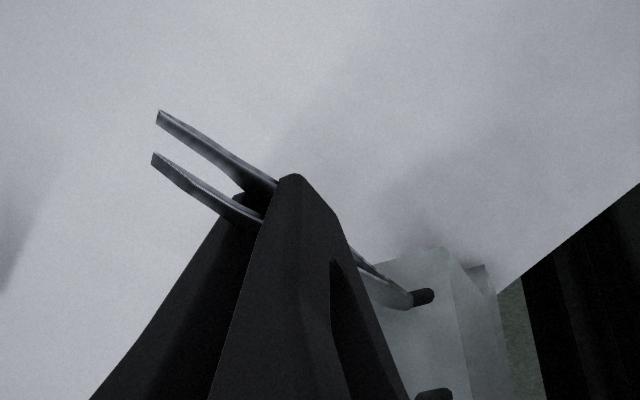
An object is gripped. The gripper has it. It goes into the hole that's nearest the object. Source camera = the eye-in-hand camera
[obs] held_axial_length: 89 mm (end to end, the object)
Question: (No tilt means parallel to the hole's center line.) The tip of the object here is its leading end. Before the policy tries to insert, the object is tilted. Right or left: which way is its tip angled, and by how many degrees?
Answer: Right, 3 degrees

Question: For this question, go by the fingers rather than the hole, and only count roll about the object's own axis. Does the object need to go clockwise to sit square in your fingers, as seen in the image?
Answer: No

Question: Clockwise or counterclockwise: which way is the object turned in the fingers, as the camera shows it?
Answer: clockwise

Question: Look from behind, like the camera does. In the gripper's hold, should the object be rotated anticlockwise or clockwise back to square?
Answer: It should be rotated anticlockwise by 8 degrees.

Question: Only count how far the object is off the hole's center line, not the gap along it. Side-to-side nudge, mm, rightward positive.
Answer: 2 mm

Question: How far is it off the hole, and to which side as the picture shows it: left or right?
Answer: 2 mm to the left

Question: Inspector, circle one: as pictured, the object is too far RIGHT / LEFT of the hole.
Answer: Left

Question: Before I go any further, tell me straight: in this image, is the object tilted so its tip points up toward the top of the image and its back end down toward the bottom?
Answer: Yes

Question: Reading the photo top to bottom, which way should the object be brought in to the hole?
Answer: Toward the top

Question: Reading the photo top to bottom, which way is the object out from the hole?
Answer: Toward the bottom

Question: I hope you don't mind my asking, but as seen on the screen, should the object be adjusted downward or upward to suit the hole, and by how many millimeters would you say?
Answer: Upward, 2 mm
